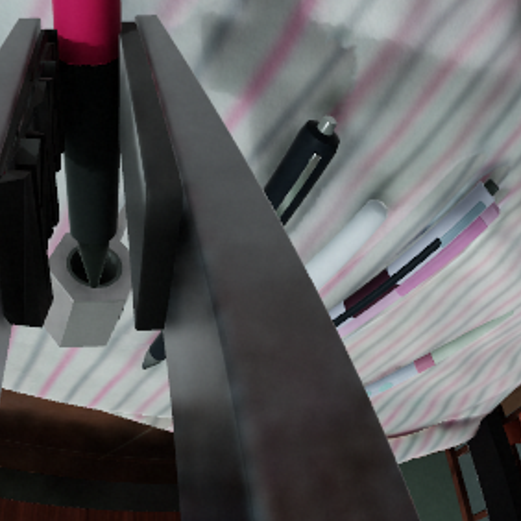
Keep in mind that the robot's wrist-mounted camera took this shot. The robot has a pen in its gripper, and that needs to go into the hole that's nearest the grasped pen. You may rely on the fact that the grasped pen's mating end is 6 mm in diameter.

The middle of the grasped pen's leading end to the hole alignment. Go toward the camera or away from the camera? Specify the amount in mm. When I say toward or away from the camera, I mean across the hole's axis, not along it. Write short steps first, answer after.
Leading end at (94, 284), hole at (94, 264)
Gap along the axis ≈ 2.1 mm
Pushed straight in, it lands at (92, 290)
Its miss has a component of 24.8 px toward the camera
Scale that way ≈ 3.52 px/mm
Offset = 24.8 / 3.52 = 7.0 mm
Final answer: 7.0 mm away

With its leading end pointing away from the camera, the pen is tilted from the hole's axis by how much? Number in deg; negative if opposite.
-5

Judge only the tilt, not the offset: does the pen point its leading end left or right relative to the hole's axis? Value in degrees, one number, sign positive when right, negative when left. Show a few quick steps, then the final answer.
Leading end at (94, 284)
50 mm back along its center line: (89, 69)
If it were straight, that would be at (151, 93)
The difference has a component of 68.2 px left
At about 6.34 px/mm, that's 68.2 / 6.34 = 10.8 mm
Its back end leans asin(10.8 / 50) = 12° that way, so its leading end points right
Final answer: 12

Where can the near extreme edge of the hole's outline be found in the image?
(88, 283)

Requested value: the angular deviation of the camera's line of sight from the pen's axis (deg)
43
